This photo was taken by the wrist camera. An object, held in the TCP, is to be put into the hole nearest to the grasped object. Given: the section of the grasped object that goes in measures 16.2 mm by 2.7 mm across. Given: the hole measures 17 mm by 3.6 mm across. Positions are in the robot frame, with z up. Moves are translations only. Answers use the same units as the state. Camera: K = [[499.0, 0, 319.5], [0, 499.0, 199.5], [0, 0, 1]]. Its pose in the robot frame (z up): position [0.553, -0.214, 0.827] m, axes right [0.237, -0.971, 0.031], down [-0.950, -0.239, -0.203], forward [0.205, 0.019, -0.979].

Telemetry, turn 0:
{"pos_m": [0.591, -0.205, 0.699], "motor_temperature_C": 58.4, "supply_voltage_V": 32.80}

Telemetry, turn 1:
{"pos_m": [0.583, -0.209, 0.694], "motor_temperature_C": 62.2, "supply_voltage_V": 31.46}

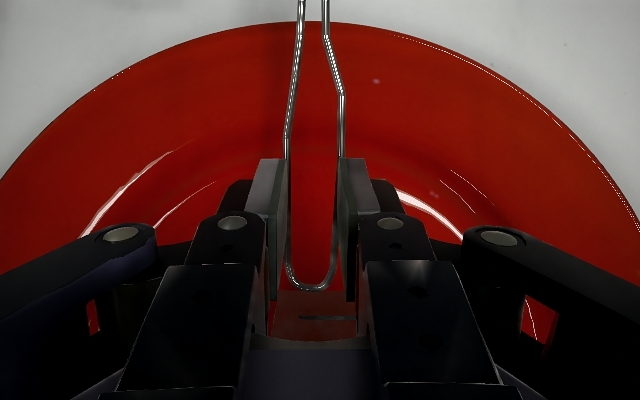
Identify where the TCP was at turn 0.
[0.591, -0.205, 0.699]
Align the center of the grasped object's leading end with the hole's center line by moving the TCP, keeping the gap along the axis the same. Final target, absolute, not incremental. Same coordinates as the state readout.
[0.582, -0.215, 0.701]
